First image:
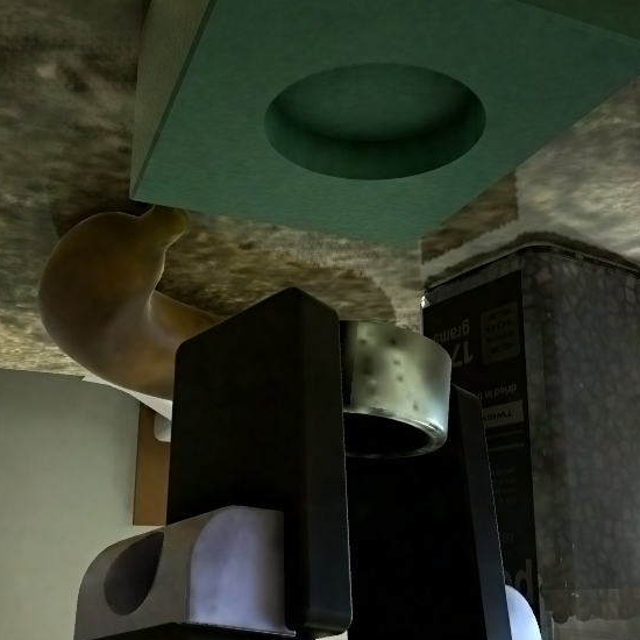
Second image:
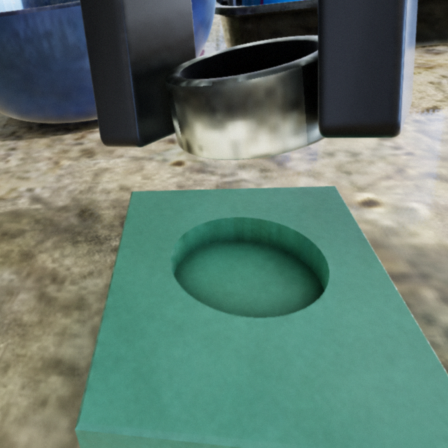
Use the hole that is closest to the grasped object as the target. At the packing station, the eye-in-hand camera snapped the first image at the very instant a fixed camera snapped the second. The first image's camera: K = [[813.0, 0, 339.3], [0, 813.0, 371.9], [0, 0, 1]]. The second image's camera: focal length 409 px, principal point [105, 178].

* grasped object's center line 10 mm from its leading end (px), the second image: [246, 64]
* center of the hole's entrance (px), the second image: [245, 259]
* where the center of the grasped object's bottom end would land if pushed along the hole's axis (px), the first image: [359, 146]
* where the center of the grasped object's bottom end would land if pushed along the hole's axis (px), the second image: [248, 276]
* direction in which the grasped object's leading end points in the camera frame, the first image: [0.10, -0.94, 0.33]
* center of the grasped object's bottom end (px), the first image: [360, 355]
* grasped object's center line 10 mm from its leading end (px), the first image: [353, 428]
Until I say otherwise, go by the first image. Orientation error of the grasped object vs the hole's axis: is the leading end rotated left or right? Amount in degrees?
6° right
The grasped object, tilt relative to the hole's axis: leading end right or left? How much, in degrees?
6° right
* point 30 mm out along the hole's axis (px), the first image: [376, 342]
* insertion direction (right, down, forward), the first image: [0.00, -0.97, 0.23]
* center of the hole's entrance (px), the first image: [374, 129]
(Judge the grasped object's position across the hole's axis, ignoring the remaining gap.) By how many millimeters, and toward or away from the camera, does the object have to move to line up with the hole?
4.5 mm toward the camera.
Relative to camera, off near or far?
Far
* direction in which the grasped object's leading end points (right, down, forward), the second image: [0.26, 0.89, 0.39]
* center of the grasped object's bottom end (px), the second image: [254, 128]
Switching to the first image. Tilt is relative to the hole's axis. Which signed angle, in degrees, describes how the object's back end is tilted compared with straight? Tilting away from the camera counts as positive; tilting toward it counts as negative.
-6°
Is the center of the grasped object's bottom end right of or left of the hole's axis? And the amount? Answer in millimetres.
2.0 mm left
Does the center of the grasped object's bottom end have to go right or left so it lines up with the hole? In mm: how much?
2.0 mm right
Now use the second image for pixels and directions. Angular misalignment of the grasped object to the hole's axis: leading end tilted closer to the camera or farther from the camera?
closer
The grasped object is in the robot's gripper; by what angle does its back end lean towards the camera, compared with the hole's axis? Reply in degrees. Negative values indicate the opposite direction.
-2
